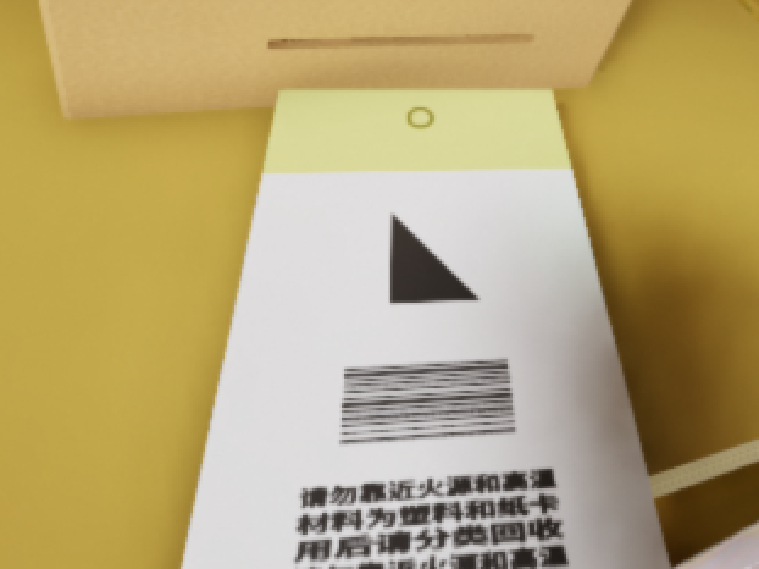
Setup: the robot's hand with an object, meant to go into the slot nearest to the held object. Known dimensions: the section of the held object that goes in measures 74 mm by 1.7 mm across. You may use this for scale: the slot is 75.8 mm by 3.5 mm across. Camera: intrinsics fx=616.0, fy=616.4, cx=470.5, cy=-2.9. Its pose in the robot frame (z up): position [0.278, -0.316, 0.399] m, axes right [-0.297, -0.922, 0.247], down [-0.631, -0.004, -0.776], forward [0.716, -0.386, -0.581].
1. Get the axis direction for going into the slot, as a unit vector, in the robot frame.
[1.00, 0.00, 0.00]

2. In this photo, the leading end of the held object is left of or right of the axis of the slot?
left

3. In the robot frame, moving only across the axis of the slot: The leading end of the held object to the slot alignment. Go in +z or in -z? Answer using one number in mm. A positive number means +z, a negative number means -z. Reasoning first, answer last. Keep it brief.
Move right ≈ 2.3 mm, along [0.00, -0.91, 0.40]
Move away from the camera ≈ -8.9 mm, along [0.00, -0.40, -0.91]
z: 2.3 × 0.4 + -8.9 × -0.91 = 9.0 mm
=> +9.0

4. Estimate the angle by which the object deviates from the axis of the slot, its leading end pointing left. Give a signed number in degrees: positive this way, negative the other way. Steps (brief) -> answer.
Leading end at (419, 90)
50 mm back along its center line: (424, 271)
If it were straight, that would be at (474, 263)
The difference has a component of 50.5 px left
At about 4.76 px/mm, that's 50.5 / 4.76 = 10.6 mm
Its back end leans asin(10.6 / 50) = 12° that way, so its leading end points right
=> -12

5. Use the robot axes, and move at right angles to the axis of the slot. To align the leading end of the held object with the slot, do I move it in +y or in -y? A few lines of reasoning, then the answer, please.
Move right ≈ 2.3 mm, along [0.00, -0.91, 0.40]
Move away from the camera ≈ -8.9 mm, along [0.00, -0.40, -0.91]
y: 2.3 × -0.91 + -8.9 × -0.4 = 1.5 mm
=> +y

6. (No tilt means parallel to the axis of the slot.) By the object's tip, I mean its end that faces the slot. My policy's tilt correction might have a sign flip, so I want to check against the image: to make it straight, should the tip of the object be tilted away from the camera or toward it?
The tip should be tilted toward the camera.

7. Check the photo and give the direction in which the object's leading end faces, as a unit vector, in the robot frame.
[0.98, -0.21, 0.04]

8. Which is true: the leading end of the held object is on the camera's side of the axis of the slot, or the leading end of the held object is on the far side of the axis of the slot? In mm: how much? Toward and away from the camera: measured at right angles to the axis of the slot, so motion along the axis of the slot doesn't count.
far side, 8.9 mm

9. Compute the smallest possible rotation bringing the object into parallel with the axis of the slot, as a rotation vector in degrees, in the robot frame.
[0, 3, 12]

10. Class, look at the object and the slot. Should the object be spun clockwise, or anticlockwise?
clockwise

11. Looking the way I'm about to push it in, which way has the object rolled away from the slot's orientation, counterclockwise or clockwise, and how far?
Counterclockwise, 9°.
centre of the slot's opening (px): (412, 41)
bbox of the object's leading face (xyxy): [289, 89, 543, 92]
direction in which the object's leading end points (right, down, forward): [-0.08, -0.65, 0.76]
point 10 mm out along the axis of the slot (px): (420, 67)
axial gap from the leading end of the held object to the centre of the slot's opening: 10.0 mm
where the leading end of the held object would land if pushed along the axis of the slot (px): (411, 64)
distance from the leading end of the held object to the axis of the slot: 9.2 mm
